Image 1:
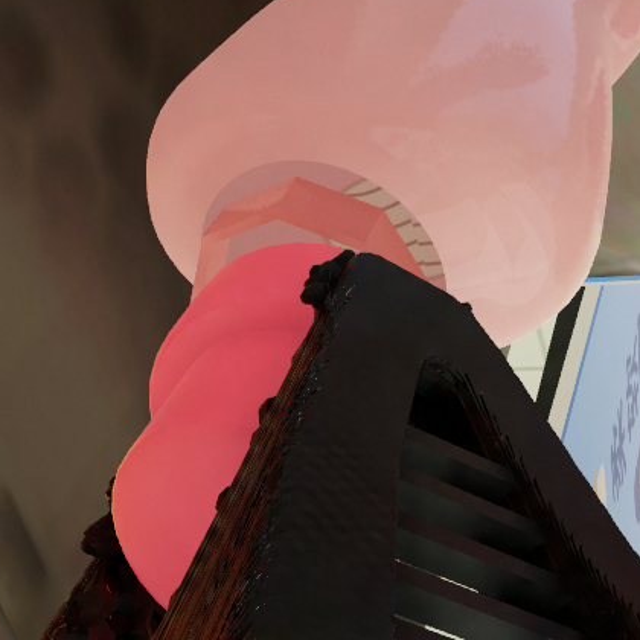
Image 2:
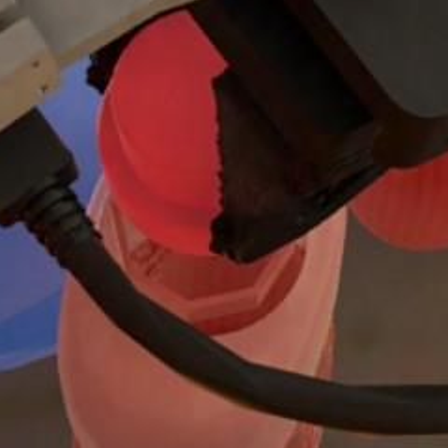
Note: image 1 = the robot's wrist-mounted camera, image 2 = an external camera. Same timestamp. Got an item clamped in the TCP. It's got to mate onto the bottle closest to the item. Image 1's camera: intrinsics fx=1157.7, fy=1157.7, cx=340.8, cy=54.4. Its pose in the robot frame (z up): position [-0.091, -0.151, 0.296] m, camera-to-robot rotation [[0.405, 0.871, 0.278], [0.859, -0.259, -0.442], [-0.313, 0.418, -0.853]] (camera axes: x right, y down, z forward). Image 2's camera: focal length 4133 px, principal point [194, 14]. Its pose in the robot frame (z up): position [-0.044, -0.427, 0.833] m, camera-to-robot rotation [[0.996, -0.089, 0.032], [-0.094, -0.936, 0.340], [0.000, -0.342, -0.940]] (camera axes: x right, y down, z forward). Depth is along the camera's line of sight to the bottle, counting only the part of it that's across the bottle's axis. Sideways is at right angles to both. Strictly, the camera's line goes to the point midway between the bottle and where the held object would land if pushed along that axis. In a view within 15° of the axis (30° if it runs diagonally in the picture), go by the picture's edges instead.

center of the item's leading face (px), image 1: [328, 383]
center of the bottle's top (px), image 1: [297, 312]
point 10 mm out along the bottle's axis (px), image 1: [268, 363]
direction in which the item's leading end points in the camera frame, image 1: [0.30, -0.33, 0.89]
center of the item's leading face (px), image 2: [213, 149]
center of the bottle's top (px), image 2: [202, 220]
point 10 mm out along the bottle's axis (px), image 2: [203, 202]
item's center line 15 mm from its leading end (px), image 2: [205, 116]
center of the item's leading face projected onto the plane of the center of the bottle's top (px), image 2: [213, 172]
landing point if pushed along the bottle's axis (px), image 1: [360, 318]

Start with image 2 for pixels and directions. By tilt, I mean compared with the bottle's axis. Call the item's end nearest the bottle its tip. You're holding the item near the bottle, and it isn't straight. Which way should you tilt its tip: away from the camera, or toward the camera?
away

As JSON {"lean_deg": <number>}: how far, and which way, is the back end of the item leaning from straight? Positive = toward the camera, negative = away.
{"lean_deg": -2.3}

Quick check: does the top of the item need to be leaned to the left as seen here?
No.

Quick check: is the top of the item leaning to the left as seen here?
Yes.

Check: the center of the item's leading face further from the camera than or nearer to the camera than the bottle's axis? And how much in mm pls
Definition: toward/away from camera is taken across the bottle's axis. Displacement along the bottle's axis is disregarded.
8 mm further

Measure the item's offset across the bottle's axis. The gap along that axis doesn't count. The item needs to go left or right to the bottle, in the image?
Left

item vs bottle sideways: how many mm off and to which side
2 mm, right
